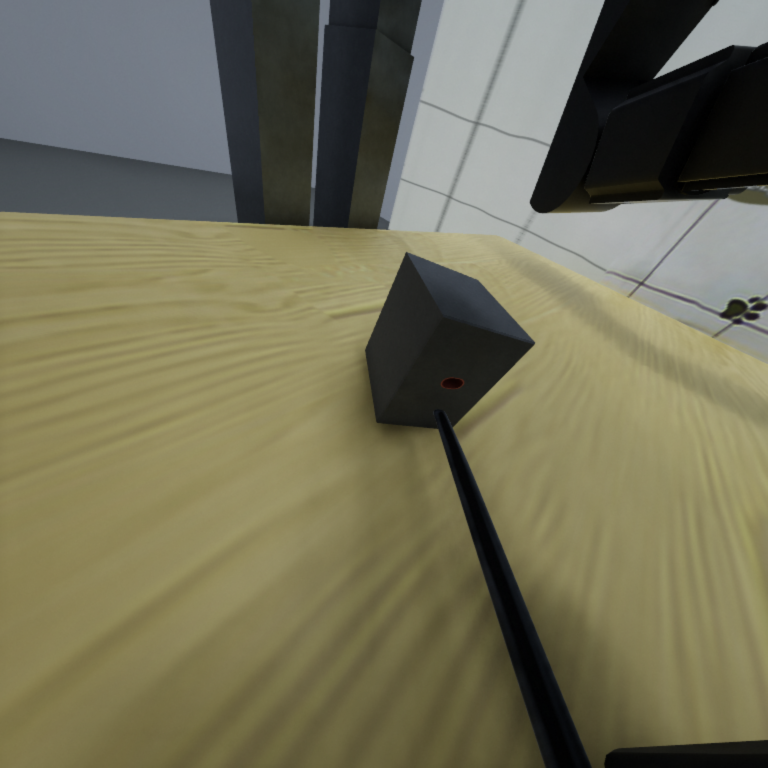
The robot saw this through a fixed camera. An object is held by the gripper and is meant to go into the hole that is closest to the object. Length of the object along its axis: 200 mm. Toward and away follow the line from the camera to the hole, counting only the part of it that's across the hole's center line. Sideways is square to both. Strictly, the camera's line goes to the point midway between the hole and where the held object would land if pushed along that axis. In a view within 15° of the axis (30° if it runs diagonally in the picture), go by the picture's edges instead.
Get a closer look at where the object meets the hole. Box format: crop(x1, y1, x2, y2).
crop(340, 350, 530, 540)
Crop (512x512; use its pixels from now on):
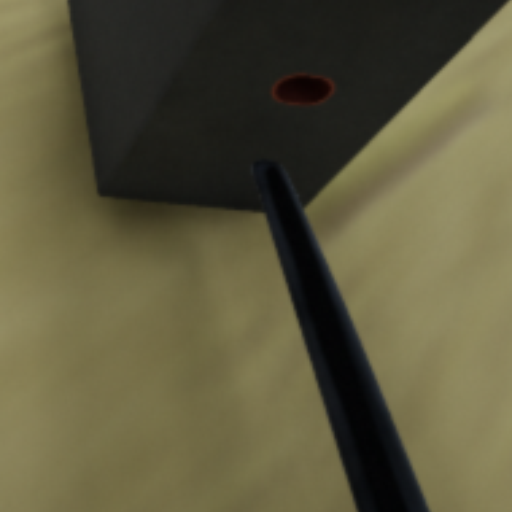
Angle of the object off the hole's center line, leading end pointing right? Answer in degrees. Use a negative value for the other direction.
+1
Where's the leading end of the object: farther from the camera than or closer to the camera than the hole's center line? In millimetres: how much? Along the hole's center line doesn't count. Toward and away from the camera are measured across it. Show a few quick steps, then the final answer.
Leading end at (265, 161), hole at (303, 90)
Gap along the axis ≈ 5.7 mm
Pushed straight in, it lands at (251, 125)
Its miss has a component of 13.9 px farther from the camera
Scale that way ≈ 4.89 px/mm
Offset = 13.9 / 4.89 = 2.8 mm
Final answer: 2.8 mm farther
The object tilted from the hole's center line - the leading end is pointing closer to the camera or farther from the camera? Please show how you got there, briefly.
Leading end at (265, 161)
30 mm back along its center line: (359, 424)
If it were straight, that would be at (365, 428)
The difference has a component of 5.1 px closer to the camera
At about 2.87 px/mm, that's 5.1 / 2.87 = 1.8 mm
Its back end leans asin(1.8 / 30) = 3° that way, so its leading end points farther from the camera
Final answer: farther
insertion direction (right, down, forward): [-0.15, -0.73, 0.67]
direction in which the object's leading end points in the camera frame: [-0.12, -0.70, 0.71]
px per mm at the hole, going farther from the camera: 5.1
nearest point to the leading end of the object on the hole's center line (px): (320, 126)
